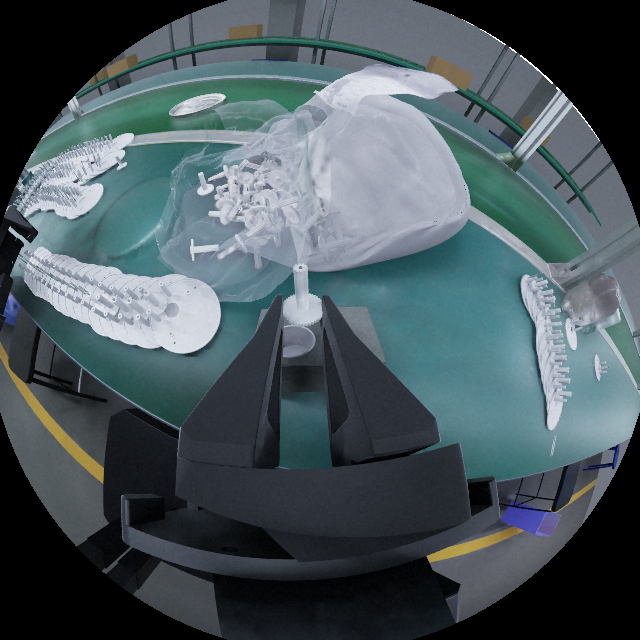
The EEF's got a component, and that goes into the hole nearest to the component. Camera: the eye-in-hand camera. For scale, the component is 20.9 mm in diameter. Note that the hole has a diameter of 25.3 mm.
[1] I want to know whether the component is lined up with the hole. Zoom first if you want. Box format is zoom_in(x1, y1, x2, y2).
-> zoom_in(190, 240, 370, 420)
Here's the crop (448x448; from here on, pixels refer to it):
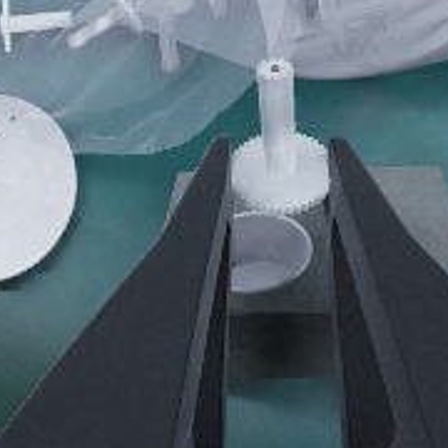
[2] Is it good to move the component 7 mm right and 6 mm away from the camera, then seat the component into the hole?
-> No. That move goes the wrong way. Swing the component's rear end 13 deg away from the camera, pivoting on its leading end. Shift the component 7 mm left and 6 mm away from the camera. Then guide it straight in.
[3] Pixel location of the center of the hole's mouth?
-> [253, 249]
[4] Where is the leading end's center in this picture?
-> [280, 178]
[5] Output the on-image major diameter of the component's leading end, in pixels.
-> 105
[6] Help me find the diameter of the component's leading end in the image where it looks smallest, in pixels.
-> 79
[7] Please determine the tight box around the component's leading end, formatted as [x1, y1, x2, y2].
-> [228, 141, 333, 220]
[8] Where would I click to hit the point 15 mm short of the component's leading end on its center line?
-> [277, 123]
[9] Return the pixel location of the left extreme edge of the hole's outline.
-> [198, 252]
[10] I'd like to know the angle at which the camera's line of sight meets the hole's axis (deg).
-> 47
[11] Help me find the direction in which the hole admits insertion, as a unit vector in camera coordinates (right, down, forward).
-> [-0.01, 0.79, 0.61]
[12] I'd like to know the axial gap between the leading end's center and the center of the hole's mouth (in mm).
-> 24
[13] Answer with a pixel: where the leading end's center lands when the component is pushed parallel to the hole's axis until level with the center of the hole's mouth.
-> [284, 264]
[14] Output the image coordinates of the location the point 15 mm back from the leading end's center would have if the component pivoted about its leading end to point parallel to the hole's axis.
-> [278, 112]
